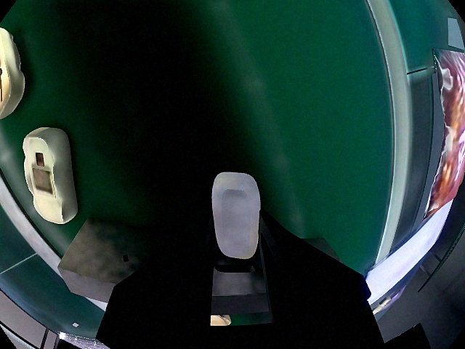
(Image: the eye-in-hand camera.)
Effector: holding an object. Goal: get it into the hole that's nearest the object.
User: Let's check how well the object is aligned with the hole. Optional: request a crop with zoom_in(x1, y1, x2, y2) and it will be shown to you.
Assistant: zoom_in(170, 140, 320, 290)
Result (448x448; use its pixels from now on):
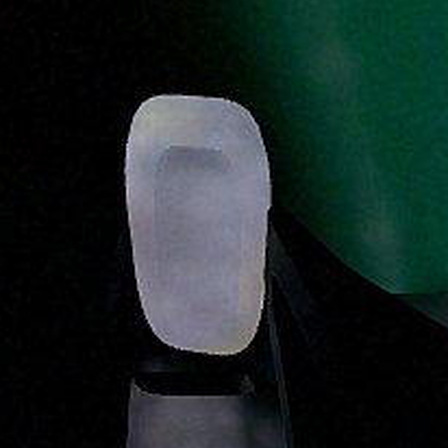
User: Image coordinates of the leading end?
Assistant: (200, 347)
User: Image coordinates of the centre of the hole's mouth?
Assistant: (195, 384)
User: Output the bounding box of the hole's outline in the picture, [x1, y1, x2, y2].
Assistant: [132, 371, 253, 395]
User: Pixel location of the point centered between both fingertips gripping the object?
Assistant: (196, 230)
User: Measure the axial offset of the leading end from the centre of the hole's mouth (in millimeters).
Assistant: 7.6 mm
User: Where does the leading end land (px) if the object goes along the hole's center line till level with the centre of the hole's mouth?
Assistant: (193, 366)
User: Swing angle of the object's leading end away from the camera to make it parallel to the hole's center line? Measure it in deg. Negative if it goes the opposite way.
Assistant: -12
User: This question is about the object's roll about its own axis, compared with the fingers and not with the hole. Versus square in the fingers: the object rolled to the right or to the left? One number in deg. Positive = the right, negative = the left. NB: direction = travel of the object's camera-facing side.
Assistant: -13
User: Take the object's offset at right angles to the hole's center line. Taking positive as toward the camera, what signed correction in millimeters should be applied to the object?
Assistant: +5.6 mm
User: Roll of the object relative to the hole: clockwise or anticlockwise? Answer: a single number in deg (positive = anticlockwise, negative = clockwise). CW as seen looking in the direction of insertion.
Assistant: -22
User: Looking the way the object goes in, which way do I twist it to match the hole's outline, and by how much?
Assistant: Counterclockwise, 22°
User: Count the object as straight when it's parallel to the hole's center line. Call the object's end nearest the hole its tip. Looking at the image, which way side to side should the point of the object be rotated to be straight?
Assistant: Left
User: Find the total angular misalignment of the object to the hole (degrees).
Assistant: 17°
